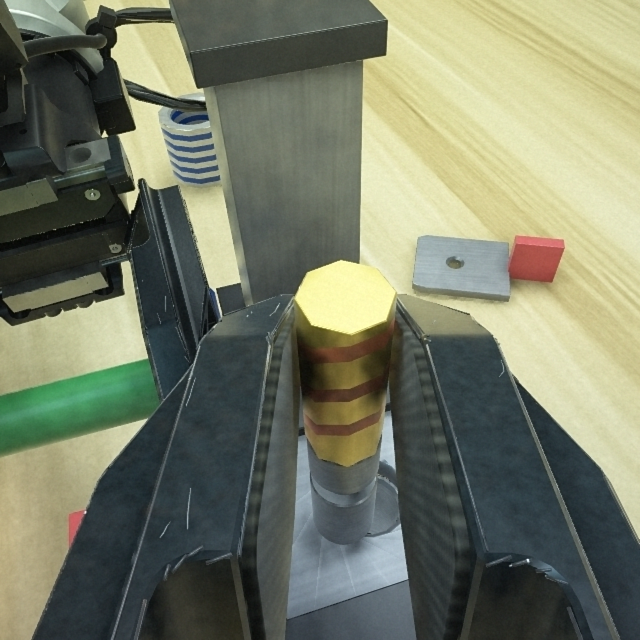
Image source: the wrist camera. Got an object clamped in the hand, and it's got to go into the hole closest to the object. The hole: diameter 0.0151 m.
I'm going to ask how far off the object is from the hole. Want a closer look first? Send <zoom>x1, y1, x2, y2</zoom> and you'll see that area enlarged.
<zoom>220, 350, 510, 640</zoom>
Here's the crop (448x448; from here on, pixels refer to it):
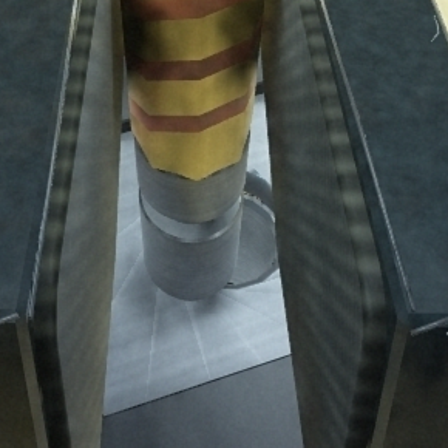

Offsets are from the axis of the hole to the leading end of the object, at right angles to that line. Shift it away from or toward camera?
Away

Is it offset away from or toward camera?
Toward

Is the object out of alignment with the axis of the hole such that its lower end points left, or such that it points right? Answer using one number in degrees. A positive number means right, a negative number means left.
-1
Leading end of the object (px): [190, 262]
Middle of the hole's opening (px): [228, 226]
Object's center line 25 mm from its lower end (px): [191, 171]
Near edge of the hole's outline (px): [227, 286]
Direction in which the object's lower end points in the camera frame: [0.03, 0.66, 0.75]
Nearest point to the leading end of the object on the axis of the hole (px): [228, 220]
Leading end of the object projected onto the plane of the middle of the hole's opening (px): [190, 268]
